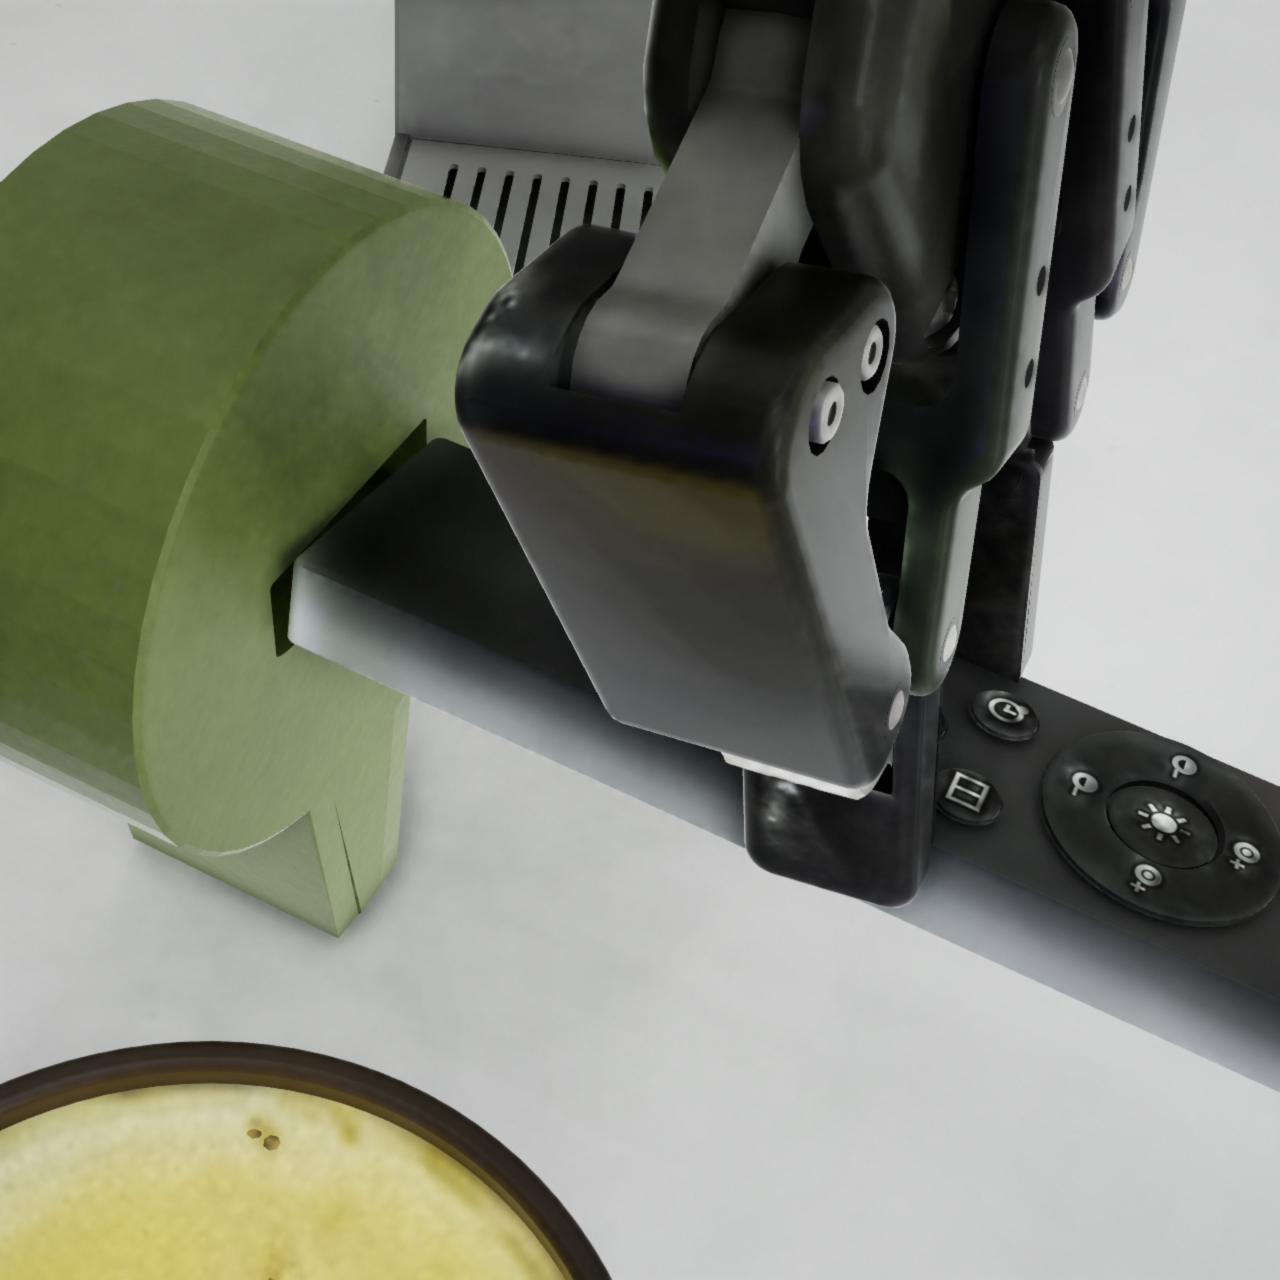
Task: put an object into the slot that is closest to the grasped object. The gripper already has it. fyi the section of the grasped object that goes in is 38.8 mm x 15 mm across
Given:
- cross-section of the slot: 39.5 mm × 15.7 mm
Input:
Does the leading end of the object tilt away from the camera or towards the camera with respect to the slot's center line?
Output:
towards
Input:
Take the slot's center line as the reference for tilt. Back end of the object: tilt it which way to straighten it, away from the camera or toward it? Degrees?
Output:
Toward the camera, 2°
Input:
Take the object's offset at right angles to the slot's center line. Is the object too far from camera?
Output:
No
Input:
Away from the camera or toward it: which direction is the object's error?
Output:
Toward the camera.
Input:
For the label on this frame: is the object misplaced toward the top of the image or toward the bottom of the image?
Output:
Top
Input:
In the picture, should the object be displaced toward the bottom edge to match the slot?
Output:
Yes
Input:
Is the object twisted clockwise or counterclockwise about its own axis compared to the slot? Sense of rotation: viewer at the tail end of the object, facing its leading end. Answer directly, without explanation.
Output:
clockwise
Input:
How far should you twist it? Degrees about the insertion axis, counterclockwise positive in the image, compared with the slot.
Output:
+10
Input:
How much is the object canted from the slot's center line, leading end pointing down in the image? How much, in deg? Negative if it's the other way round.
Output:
-1
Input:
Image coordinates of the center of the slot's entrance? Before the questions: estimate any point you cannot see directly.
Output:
[353, 538]
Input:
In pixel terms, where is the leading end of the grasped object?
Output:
[362, 536]
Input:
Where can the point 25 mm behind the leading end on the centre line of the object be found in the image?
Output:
[520, 606]
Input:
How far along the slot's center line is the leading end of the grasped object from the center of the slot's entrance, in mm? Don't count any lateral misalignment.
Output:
1.8 mm
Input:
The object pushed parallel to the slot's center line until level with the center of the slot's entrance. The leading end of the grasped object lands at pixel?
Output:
[351, 532]
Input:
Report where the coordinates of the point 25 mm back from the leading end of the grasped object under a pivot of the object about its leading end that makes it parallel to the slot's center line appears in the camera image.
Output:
[520, 603]
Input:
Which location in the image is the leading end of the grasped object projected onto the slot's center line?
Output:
[364, 543]
